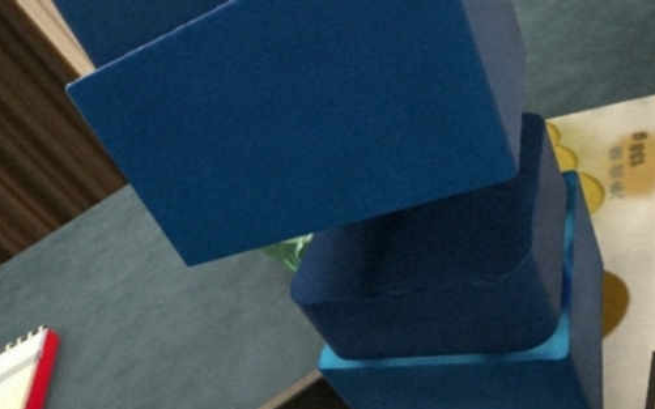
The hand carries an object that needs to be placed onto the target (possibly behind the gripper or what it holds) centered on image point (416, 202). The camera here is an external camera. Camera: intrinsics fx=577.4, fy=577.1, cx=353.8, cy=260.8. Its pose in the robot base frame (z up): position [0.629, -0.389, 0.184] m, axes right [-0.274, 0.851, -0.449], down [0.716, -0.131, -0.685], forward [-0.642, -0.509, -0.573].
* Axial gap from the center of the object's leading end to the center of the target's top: 23.0 mm

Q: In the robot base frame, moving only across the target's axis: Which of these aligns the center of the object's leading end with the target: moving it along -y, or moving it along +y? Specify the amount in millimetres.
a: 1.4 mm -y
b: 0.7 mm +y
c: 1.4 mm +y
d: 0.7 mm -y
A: a

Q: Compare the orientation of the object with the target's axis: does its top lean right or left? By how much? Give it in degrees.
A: Right, 4°

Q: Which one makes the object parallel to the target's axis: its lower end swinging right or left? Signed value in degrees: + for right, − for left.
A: 4
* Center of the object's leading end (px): [371, 148]

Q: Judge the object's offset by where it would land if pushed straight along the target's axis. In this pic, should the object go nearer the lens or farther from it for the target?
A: Farther

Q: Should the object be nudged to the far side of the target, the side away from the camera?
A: Yes

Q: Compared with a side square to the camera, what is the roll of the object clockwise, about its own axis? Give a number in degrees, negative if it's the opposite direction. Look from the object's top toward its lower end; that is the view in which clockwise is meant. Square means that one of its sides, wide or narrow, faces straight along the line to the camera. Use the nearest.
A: 22

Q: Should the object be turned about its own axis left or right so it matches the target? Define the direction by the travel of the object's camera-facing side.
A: Left

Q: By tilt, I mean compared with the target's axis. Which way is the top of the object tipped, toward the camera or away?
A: away

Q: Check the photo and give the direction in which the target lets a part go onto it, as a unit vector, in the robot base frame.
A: [0.00, 0.00, -1.00]
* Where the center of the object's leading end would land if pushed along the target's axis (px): [413, 226]
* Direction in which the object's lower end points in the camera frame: [0.41, 0.79, 0.45]
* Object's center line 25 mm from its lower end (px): [318, 32]
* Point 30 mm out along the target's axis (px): [362, 98]

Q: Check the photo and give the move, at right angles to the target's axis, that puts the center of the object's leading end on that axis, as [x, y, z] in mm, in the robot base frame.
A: [-9.0, -1.4, 0.0]

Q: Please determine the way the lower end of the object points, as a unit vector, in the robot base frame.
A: [0.16, 0.02, -0.99]
